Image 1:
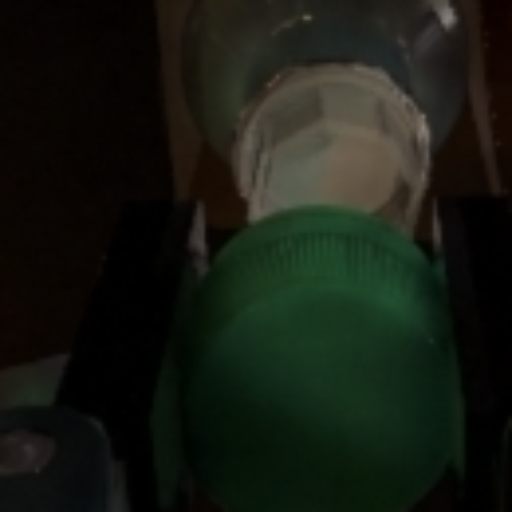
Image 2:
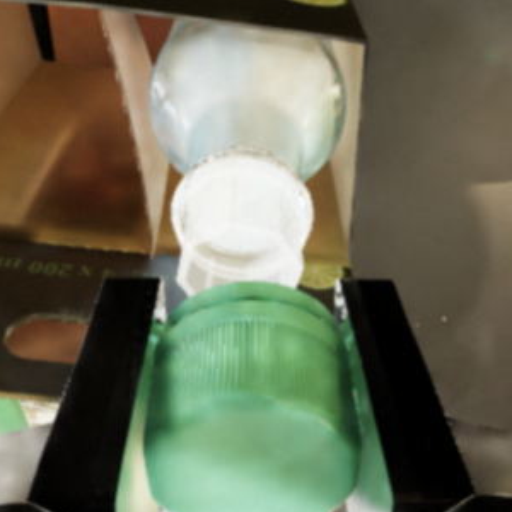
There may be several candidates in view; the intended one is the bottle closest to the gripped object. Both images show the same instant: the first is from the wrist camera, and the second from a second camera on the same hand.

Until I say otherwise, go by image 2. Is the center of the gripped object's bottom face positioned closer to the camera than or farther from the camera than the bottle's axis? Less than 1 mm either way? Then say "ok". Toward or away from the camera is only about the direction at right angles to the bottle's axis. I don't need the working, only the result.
Closer
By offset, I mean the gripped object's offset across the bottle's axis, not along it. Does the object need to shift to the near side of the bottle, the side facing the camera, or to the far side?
far
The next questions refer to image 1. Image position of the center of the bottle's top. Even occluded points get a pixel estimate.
x=336, y=203
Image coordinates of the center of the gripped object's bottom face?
x=321, y=320
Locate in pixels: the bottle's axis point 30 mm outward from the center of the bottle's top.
x=344, y=315
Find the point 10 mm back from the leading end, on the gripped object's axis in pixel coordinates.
x=319, y=368
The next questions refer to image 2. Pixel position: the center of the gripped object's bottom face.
x=250, y=354
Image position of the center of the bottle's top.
x=239, y=274
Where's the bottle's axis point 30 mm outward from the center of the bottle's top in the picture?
x=232, y=417
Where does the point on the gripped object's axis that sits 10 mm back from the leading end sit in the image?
x=251, y=412
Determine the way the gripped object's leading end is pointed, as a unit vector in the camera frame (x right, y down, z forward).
[-0.03, -0.62, 0.79]
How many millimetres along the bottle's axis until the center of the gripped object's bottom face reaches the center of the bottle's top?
22.5 mm
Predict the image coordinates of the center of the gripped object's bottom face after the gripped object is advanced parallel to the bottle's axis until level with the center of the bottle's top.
x=252, y=255
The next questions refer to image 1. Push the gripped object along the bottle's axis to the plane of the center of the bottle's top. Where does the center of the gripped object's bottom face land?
x=318, y=236
